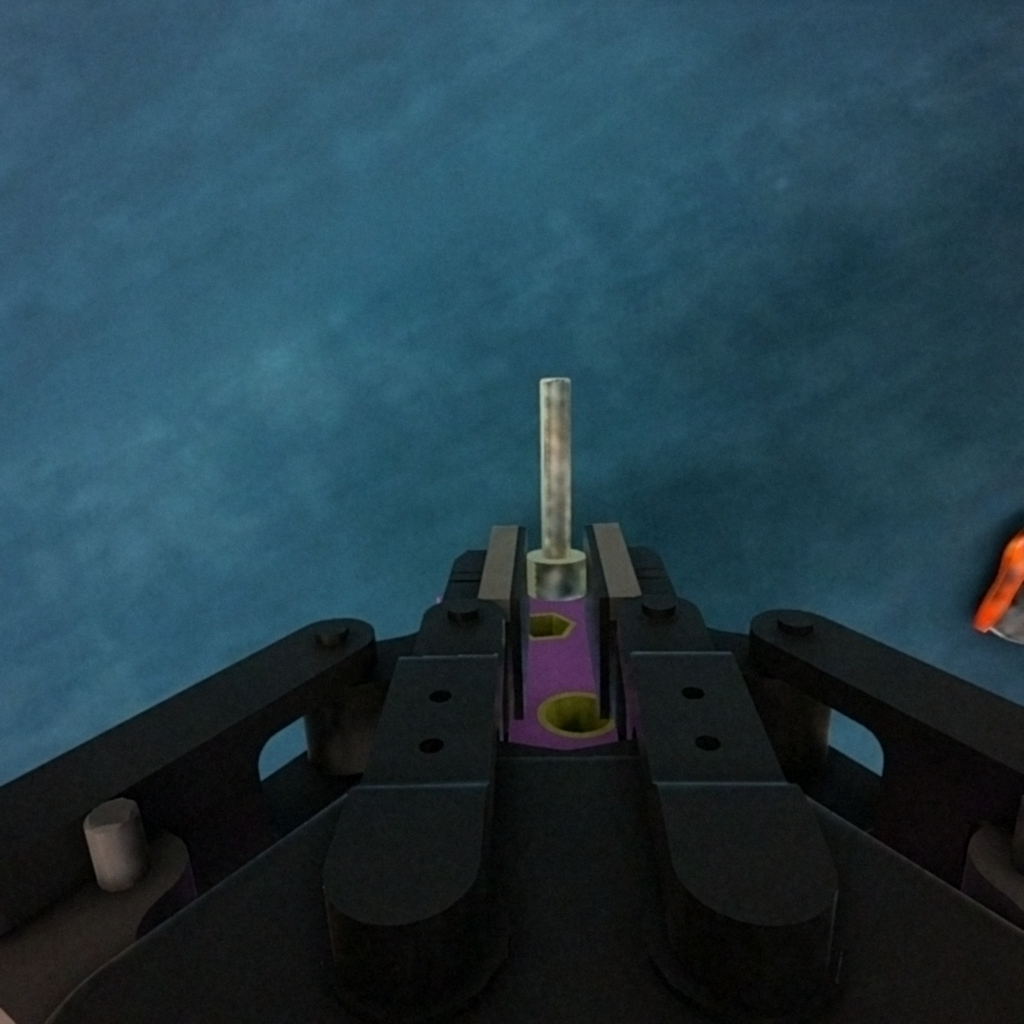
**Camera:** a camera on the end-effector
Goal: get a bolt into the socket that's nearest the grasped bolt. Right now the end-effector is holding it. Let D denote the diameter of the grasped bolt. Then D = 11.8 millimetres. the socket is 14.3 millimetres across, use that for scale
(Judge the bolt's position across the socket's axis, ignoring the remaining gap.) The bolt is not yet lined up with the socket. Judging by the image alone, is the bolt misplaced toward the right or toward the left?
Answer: Toward the left
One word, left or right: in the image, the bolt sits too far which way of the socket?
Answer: left
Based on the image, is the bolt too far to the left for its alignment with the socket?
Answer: Yes
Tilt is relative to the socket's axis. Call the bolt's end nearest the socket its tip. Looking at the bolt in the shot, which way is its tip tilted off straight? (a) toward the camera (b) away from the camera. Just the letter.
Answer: a
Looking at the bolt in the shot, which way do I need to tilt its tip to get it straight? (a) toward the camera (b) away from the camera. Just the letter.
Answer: b
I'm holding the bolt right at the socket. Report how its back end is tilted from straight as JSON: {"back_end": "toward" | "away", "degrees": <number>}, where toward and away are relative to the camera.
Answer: {"back_end": "away", "degrees": 6.5}
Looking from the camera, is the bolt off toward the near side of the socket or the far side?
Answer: Near side
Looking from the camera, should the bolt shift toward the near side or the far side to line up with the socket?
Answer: Far side
